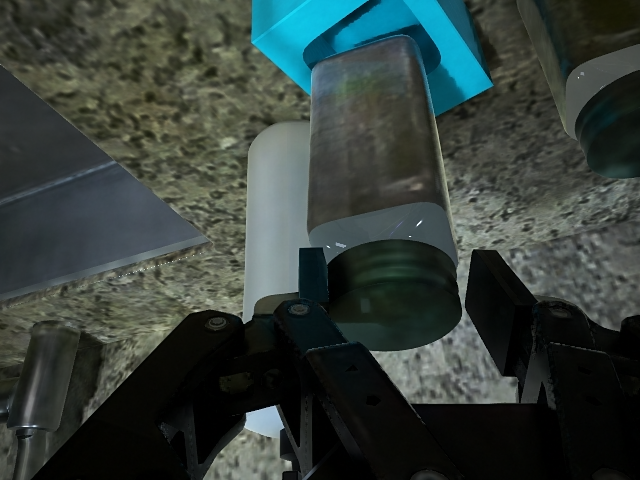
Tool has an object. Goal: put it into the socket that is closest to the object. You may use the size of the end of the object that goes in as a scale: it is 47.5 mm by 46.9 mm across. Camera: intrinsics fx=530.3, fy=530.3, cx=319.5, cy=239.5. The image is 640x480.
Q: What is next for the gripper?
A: Tilt the object's tail end 6.1° away from the camera, pivoting on its leading end. Twist it 19.0° counterclockwise, as seen from its tail end. Move the object 1.9 mm right and 10.9 mm toward the camera. Then push it straight in.
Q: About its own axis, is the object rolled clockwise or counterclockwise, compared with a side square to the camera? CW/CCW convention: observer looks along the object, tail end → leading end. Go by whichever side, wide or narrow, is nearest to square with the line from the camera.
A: Counterclockwise
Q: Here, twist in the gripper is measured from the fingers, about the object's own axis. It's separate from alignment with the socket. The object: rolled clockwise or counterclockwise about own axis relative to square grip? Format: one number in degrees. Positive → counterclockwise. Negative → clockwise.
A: 21.7
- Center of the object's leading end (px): [372, 87]
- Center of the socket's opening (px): [372, 58]
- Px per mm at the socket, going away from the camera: 1.9
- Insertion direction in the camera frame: [-0.05, -0.85, 0.52]
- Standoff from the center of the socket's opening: 5.9 mm
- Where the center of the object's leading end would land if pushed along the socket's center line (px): [371, 78]
